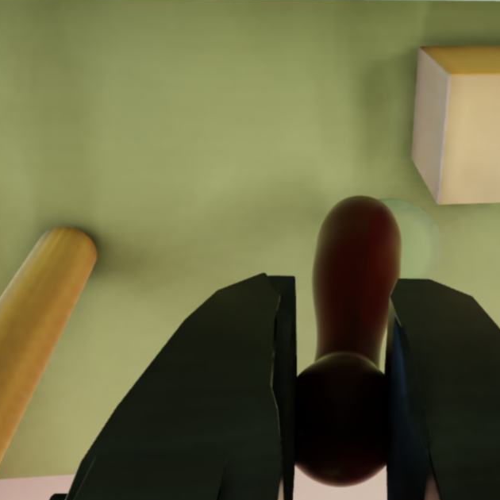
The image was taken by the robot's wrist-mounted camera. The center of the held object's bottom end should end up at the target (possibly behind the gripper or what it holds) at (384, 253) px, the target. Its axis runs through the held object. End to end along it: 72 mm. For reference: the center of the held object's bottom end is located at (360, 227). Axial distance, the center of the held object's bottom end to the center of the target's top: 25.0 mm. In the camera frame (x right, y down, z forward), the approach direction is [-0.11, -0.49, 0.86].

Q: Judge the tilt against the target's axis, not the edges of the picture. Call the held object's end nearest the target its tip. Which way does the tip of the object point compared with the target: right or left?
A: Right
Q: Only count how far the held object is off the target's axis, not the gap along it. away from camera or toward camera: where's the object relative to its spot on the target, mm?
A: toward camera, 23 mm
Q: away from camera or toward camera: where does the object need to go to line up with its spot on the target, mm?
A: away from camera, 23 mm
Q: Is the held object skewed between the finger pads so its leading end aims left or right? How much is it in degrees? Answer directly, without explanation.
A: 4° right
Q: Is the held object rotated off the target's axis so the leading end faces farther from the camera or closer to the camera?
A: farther
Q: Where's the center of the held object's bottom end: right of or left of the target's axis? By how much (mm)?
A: 4 mm left
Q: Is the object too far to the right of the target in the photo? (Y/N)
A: N
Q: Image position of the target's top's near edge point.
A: (368, 202)
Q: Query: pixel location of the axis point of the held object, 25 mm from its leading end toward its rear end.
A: (355, 284)
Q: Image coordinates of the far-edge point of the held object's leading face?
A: (370, 258)
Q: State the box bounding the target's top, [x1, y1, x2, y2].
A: [325, 199, 442, 302]
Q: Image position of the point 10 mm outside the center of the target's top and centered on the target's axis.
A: (390, 271)
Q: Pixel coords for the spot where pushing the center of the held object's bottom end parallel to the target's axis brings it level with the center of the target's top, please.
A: (349, 186)
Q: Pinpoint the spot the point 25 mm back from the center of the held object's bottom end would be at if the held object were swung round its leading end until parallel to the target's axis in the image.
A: (376, 284)
